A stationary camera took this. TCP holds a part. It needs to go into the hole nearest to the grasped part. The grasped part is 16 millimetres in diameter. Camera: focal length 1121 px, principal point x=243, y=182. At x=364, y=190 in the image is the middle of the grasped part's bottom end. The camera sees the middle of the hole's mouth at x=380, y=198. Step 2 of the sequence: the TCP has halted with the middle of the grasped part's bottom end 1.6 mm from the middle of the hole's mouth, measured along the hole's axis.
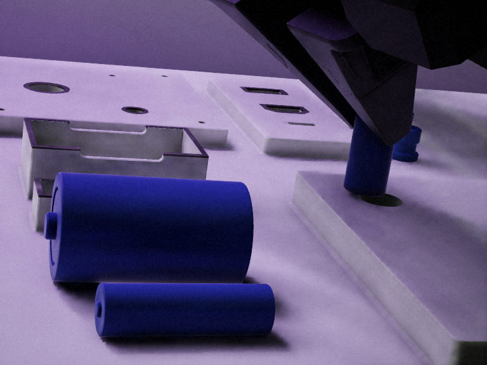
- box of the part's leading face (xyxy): [343, 183, 385, 197]
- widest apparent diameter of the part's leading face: 43 px
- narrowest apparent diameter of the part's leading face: 12 px
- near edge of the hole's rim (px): x=379, y=205
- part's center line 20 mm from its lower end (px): x=373, y=139
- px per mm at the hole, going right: 2.7
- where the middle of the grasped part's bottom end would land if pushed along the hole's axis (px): x=363, y=194
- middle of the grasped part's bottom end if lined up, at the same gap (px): x=381, y=194

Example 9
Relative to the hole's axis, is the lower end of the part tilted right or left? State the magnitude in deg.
0°

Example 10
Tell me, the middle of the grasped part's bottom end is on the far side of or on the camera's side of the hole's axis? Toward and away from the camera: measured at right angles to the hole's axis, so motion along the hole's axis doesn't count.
far side

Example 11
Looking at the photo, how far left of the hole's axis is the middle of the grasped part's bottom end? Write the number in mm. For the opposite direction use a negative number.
6.6

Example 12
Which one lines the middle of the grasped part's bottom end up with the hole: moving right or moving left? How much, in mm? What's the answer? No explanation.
right, 6.6 mm
